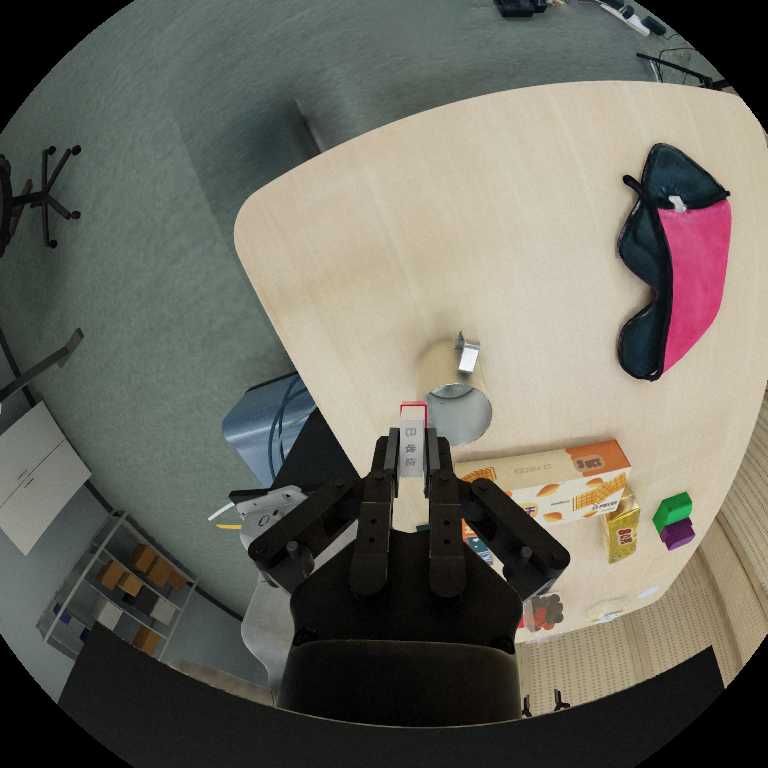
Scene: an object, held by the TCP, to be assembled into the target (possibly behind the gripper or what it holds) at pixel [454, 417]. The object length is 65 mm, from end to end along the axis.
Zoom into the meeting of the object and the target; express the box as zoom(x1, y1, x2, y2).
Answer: zoom(280, 290, 510, 520)
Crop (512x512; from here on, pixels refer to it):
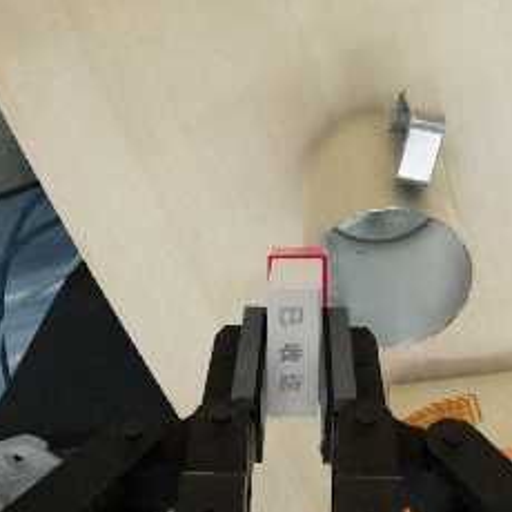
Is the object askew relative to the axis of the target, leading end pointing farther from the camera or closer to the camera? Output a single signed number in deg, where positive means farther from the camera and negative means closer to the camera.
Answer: +26
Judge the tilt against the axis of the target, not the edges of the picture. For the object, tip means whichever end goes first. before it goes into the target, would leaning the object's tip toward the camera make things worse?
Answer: no
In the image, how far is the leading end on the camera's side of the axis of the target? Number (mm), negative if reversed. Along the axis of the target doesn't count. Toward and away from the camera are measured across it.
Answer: +7.4
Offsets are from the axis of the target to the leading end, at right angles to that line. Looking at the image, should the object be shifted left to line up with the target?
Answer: No
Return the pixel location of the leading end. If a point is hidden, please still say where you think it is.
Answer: (299, 304)
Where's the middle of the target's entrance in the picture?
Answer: (387, 284)
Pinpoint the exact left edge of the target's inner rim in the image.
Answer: (303, 284)
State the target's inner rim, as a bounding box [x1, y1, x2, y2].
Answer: [304, 210, 471, 347]
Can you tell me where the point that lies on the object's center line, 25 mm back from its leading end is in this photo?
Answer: (297, 320)
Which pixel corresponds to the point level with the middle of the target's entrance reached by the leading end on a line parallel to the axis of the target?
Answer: (302, 267)
